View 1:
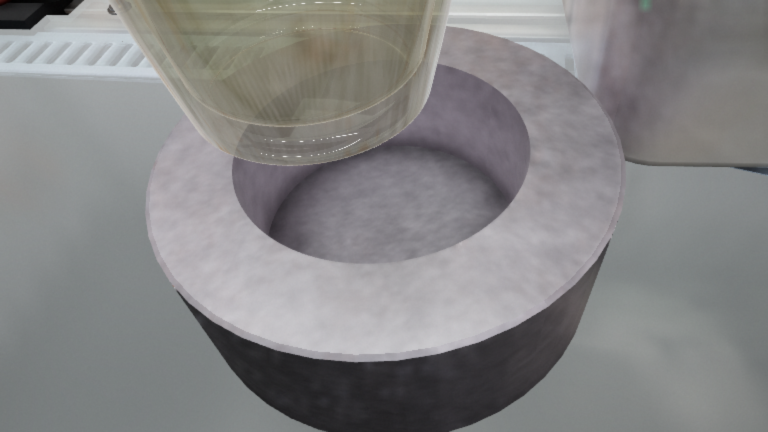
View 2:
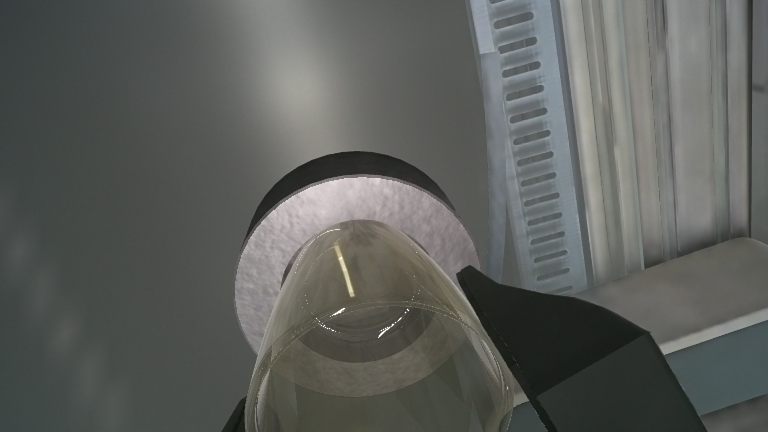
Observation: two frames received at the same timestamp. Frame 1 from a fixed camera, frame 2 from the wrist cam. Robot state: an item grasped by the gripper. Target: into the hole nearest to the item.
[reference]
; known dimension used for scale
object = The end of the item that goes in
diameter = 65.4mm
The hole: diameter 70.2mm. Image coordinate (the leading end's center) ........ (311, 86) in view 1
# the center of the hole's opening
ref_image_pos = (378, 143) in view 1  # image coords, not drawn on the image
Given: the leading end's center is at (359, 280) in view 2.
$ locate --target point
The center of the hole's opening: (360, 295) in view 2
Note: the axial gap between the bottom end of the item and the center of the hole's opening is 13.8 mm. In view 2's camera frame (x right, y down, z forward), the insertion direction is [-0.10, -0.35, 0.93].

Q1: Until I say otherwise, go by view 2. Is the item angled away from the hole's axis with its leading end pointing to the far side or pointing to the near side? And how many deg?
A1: 1 deg to the near side
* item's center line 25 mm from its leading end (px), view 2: (364, 312)
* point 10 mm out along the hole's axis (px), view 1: (374, 109)
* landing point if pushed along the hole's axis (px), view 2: (357, 265)
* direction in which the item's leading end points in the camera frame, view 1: [0.06, 0.66, 0.75]
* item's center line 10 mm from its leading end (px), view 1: (304, 47)
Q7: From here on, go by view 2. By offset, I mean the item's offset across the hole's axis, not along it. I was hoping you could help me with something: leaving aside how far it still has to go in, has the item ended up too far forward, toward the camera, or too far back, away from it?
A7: forward
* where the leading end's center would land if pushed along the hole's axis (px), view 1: (322, 133)
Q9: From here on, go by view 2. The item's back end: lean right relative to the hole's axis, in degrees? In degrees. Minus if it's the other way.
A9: 1
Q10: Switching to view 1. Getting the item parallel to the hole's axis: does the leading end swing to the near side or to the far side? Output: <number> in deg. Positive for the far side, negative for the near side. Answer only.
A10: 1
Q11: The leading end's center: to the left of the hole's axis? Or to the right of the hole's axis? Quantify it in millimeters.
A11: 12.9 mm left
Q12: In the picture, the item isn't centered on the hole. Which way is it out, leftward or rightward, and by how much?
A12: Leftward, 12.9 mm
